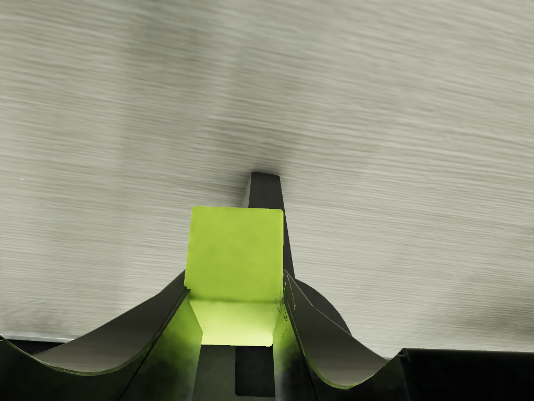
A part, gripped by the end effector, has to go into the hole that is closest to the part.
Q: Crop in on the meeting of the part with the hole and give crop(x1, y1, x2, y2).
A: crop(20, 81, 340, 401)
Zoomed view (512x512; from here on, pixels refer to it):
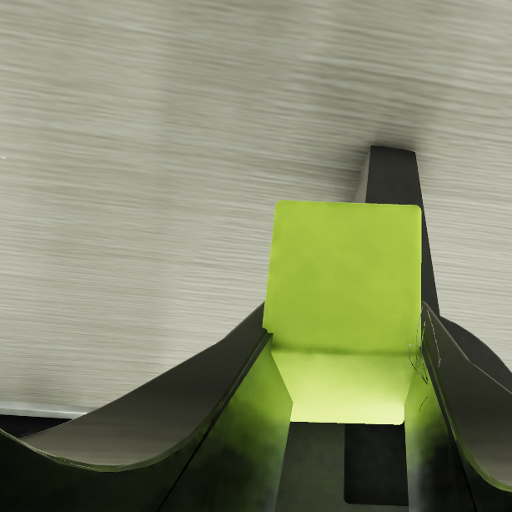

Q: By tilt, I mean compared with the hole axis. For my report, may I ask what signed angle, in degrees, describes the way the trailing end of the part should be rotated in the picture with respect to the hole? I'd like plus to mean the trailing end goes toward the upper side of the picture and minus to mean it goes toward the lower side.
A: +9°

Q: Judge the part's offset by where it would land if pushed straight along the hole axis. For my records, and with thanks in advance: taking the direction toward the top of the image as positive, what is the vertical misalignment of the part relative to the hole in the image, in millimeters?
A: +5.5 mm

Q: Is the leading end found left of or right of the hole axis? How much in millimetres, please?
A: 20.0 mm left

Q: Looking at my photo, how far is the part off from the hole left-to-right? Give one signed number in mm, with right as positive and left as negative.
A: -20.0 mm

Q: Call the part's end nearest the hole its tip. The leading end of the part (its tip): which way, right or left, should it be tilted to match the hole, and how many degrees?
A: Left, 12°

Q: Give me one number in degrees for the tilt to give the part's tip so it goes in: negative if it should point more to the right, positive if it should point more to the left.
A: +12°

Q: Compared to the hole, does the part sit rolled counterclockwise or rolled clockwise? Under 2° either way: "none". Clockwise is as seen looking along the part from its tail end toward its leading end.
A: none

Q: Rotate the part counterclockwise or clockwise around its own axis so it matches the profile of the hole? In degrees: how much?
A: 1° counterclockwise

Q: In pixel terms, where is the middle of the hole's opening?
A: [402, 440]

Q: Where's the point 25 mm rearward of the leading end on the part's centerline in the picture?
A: [346, 325]

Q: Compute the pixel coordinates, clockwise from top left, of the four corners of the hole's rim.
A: [345, 376], [454, 385], [463, 508], [343, 503]

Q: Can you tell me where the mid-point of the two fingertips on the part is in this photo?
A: [348, 287]

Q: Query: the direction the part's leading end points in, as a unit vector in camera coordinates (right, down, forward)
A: [-0.04, 0.48, 0.88]

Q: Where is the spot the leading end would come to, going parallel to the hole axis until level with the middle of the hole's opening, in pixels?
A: [323, 411]

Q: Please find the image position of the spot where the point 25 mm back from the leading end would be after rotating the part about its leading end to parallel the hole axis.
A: [376, 308]

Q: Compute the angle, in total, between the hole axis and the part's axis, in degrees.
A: 15
